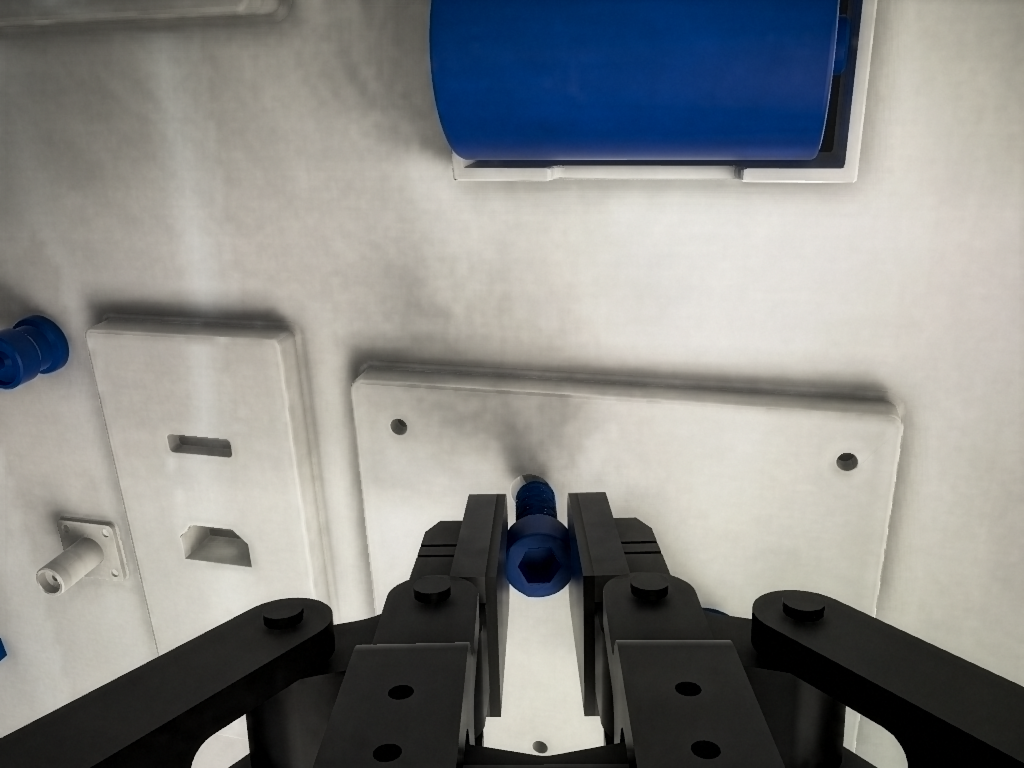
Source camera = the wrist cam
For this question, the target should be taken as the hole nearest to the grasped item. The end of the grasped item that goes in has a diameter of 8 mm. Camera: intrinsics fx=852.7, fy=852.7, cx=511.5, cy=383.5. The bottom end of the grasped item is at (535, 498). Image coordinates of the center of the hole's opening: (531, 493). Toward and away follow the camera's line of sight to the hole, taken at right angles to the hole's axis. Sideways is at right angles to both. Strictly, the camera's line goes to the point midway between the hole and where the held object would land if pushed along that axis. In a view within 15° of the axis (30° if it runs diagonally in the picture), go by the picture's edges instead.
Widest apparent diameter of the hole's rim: 42 px
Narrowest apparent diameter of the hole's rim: 35 px
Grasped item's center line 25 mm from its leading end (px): (538, 557)
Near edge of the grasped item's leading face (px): (542, 481)
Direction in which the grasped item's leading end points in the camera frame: [0.00, -0.29, 0.96]
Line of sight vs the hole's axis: 31.9°
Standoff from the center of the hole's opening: 5 mm
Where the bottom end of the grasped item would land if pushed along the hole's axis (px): (540, 487)

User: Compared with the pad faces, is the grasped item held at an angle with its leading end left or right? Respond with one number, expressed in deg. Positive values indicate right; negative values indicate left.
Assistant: -0.8

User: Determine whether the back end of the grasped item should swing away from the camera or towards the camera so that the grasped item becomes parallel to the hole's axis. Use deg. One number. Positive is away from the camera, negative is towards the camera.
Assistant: 10.3

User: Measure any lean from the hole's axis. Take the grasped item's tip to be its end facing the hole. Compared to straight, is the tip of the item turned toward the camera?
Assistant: No

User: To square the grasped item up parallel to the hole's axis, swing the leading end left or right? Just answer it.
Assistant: Right

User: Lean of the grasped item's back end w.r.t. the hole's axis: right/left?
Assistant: Right

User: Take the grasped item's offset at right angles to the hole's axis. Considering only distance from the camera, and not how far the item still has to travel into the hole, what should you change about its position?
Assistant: Move it farther from the camera

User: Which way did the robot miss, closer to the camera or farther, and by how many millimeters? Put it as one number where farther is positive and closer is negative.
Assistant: -2 mm
